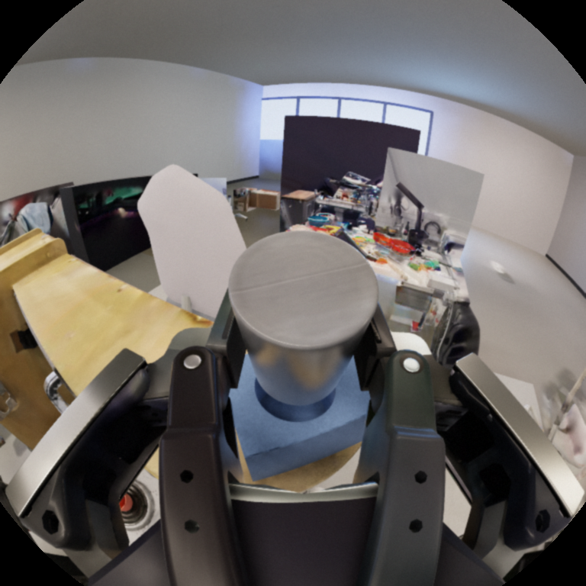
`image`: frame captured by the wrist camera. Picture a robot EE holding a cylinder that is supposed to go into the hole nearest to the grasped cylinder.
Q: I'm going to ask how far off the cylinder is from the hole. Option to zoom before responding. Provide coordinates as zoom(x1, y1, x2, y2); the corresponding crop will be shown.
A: zoom(120, 200, 440, 520)
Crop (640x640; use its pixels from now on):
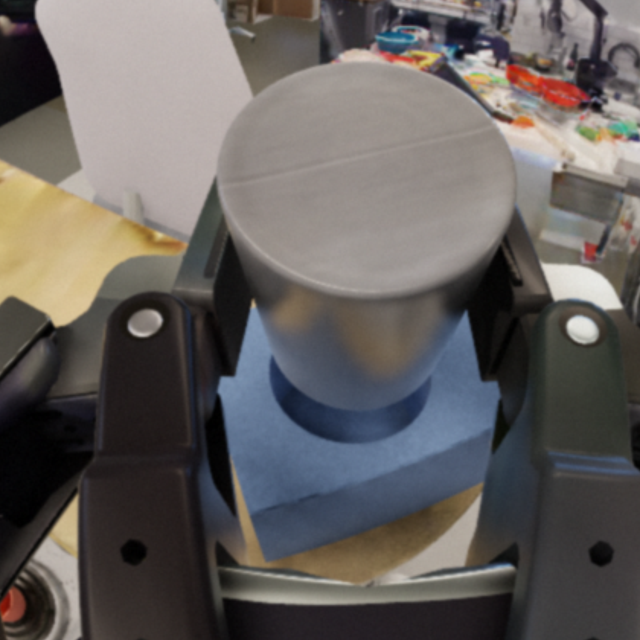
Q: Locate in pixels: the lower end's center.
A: (356, 324)
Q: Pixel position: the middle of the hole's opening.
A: (350, 371)
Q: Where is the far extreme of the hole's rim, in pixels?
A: (357, 311)
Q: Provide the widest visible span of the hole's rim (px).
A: 162
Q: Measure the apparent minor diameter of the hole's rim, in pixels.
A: 131
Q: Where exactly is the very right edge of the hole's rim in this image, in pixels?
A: (431, 379)
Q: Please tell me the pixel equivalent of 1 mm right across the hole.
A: 3.7
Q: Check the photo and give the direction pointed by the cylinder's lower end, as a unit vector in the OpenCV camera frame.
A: [-0.02, 0.61, 0.79]
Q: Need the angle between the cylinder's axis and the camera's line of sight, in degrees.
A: 22
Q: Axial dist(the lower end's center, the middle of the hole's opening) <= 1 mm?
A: no
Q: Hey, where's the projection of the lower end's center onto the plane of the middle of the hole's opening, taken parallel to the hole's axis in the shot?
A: (350, 370)
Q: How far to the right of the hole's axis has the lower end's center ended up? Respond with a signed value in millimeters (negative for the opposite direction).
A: 0.0
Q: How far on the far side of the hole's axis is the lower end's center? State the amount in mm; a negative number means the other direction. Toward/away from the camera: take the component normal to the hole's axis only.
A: 0.1
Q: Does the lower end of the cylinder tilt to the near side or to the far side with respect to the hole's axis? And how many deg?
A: 18 degrees to the far side
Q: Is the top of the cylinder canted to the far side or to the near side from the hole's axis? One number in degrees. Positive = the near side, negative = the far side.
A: 18
